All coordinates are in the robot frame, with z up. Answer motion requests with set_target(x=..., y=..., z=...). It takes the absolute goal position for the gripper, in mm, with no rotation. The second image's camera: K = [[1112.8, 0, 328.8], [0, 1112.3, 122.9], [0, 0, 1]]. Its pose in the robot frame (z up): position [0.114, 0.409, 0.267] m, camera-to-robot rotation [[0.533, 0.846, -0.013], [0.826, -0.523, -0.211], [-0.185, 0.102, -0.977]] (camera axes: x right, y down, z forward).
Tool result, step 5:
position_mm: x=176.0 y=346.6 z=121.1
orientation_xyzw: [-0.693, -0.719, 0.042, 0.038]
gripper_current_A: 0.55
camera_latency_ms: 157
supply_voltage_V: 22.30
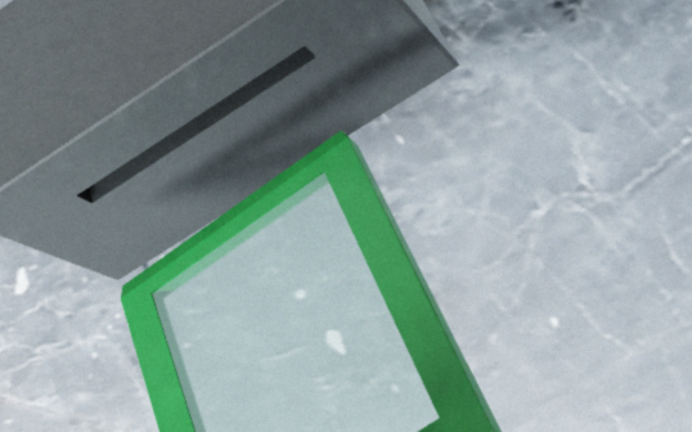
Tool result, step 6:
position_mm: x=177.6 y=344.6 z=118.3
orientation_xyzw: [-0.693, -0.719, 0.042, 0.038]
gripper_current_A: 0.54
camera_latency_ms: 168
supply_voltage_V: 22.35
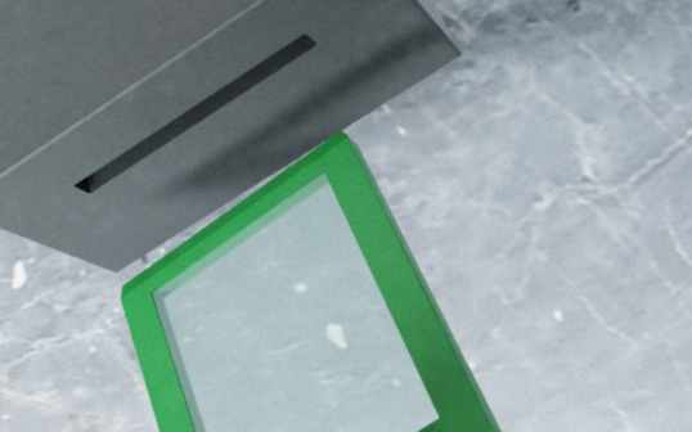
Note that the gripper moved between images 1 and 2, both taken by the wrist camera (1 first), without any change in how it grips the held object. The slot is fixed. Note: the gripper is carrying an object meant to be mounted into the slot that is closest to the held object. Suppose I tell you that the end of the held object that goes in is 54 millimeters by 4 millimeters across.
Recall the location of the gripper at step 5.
x=176.0 y=346.6 z=121.1

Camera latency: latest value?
168 ms
